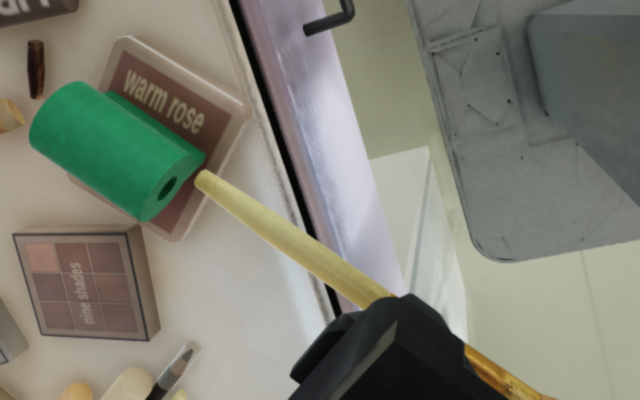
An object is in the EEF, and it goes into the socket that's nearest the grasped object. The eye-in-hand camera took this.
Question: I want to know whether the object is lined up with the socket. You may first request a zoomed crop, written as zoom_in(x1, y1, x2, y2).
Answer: zoom_in(110, 120, 270, 280)
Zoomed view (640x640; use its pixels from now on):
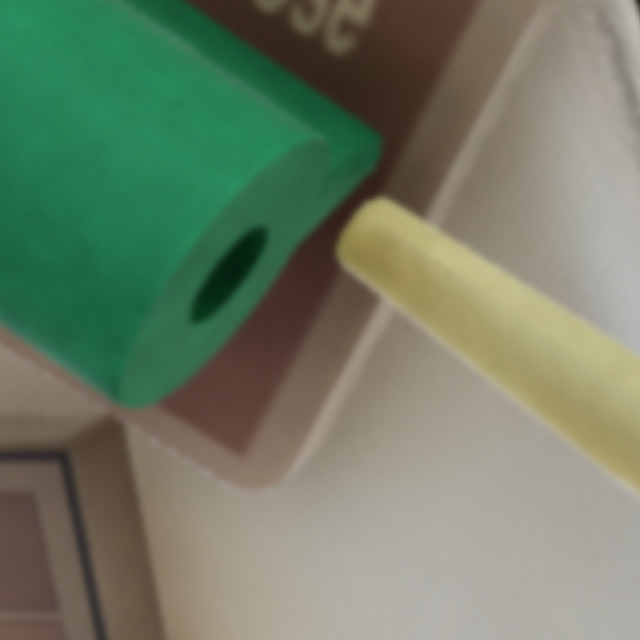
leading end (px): (354, 224)
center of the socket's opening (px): (229, 274)
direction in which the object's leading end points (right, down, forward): [-0.83, -0.56, 0.00]
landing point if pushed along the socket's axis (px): (305, 190)
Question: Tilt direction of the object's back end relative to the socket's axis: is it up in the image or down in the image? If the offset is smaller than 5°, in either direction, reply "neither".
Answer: neither
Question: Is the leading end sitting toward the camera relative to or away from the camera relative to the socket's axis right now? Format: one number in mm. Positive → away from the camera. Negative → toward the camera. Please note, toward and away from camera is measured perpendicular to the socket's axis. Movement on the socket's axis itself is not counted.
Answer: 3.9
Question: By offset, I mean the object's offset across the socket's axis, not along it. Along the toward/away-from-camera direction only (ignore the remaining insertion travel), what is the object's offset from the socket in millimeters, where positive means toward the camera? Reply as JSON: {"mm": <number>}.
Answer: {"mm": -3.9}
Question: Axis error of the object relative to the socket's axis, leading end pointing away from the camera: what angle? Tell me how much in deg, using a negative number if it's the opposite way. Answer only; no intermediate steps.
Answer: 0
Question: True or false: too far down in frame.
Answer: False
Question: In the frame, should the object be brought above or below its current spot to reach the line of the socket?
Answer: Below
